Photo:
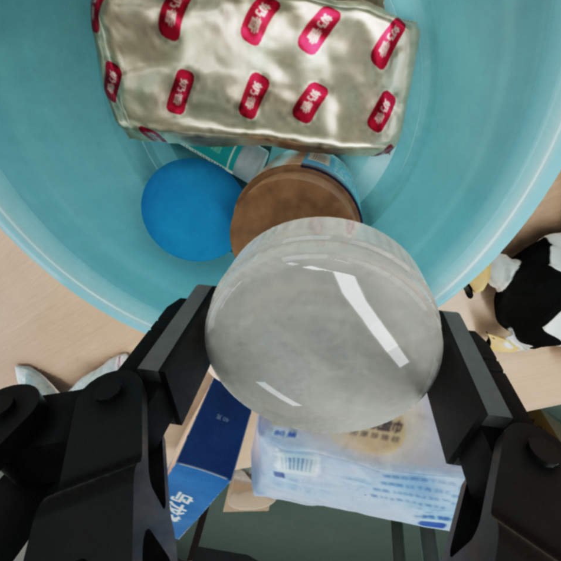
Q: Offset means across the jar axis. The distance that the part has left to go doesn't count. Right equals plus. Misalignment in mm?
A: 17.3 mm
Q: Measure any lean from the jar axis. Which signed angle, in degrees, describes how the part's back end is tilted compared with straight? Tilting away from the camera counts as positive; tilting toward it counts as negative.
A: -3°
